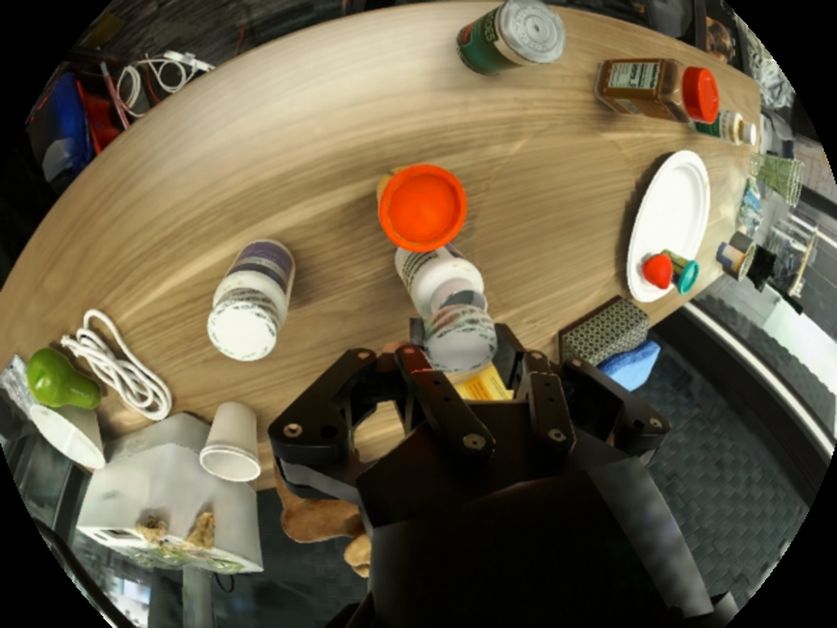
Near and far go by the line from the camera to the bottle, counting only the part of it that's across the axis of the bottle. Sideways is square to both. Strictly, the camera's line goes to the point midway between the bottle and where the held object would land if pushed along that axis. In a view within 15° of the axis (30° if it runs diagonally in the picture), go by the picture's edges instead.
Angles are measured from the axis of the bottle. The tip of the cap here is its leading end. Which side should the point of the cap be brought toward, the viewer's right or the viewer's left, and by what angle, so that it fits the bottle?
The viewer's left, 17°
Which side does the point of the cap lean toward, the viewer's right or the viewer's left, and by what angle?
The viewer's right, 17°
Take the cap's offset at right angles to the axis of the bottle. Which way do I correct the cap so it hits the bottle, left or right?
right
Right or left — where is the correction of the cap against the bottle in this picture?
Right
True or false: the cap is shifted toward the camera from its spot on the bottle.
False
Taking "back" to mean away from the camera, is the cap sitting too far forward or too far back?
too far back
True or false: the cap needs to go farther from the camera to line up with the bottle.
False
